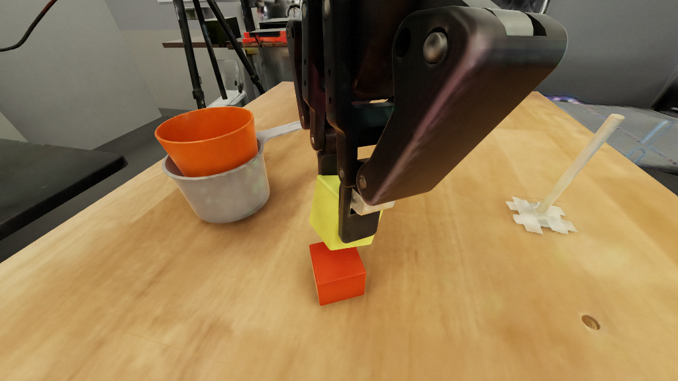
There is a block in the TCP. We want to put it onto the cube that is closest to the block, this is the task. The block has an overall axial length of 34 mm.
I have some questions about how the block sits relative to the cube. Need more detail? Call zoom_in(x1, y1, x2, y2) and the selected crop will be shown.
zoom_in(290, 200, 410, 320)
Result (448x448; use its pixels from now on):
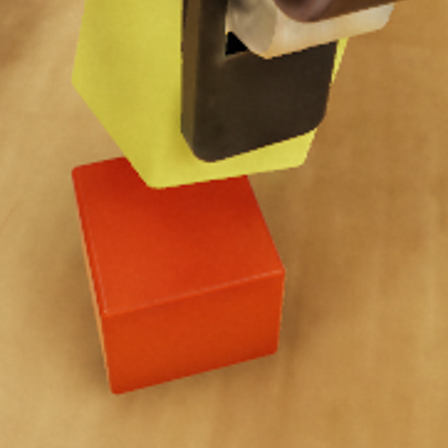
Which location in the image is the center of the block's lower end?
(183, 123)
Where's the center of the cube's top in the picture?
(171, 214)
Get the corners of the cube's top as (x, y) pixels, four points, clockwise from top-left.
(69, 165), (230, 129), (287, 270), (101, 318)
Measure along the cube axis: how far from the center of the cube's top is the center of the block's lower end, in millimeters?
22 mm
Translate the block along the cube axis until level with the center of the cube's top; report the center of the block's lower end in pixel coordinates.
(186, 204)
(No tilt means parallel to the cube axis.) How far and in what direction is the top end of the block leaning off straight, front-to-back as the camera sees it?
9° away from the camera
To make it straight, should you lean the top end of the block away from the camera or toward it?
toward
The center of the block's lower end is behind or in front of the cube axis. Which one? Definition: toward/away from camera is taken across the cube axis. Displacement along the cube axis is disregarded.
behind
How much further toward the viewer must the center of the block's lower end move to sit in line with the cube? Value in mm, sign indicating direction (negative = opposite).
2
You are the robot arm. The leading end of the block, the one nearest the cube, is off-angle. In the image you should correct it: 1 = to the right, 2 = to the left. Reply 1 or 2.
1
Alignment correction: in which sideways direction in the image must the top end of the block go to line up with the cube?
Left
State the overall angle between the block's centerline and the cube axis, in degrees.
16 deg
